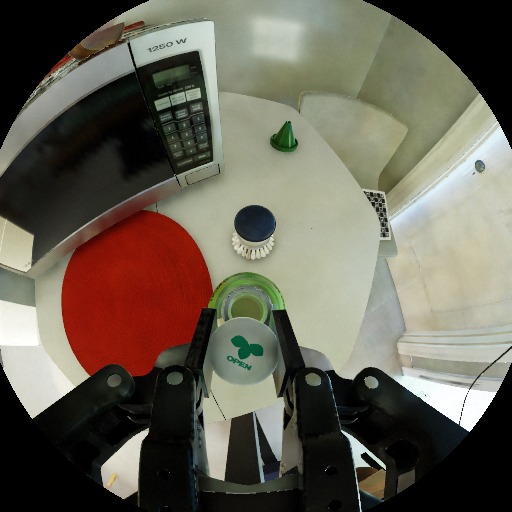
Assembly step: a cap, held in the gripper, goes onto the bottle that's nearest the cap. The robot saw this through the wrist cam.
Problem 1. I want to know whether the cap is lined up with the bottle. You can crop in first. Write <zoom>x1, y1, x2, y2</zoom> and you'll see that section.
<zoom>150, 250, 340, 440</zoom>
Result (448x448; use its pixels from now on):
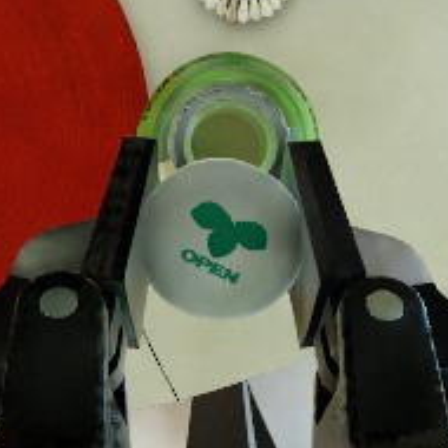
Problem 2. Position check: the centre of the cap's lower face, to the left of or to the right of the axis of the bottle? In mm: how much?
2 mm left
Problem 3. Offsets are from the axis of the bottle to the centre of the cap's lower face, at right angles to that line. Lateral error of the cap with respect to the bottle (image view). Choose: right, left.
Left
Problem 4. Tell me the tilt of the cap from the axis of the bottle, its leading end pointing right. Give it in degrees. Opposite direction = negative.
-1.2
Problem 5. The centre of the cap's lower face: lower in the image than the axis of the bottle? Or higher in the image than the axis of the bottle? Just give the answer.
Lower
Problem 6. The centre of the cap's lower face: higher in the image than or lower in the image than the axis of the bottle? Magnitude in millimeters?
18 mm lower
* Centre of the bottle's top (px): (230, 144)
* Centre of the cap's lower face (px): (219, 228)
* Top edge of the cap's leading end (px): (219, 157)
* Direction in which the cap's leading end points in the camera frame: [-0.08, 0.30, 0.95]
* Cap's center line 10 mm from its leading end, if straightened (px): (219, 237)
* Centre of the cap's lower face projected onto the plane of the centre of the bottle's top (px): (219, 222)
